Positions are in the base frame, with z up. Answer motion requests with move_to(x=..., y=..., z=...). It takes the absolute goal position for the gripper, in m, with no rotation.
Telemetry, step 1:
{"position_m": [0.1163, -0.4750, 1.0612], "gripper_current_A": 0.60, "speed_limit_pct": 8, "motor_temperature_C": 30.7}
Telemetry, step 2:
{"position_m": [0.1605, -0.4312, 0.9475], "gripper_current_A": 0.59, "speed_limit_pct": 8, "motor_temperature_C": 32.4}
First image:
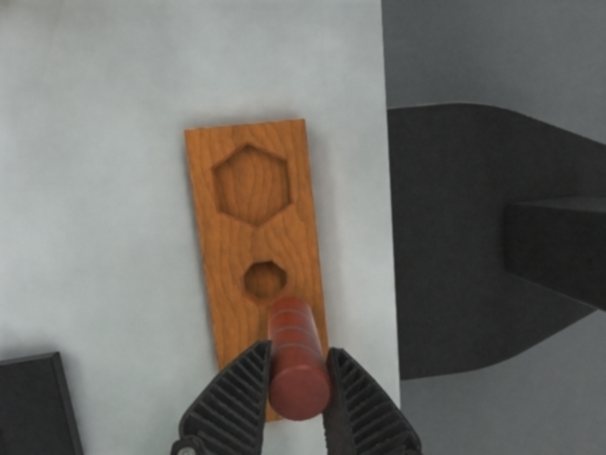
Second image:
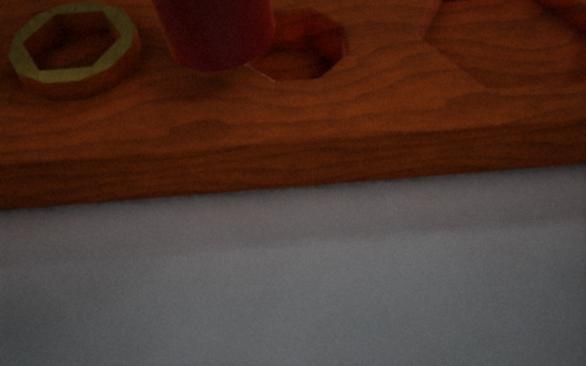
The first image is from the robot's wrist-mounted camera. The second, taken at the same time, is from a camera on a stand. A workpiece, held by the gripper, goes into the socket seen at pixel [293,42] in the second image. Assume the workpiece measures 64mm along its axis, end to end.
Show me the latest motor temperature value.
32.4 C
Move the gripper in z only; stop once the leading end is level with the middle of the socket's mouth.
move_to(x=0.1605, y=-0.4312, z=0.9349)
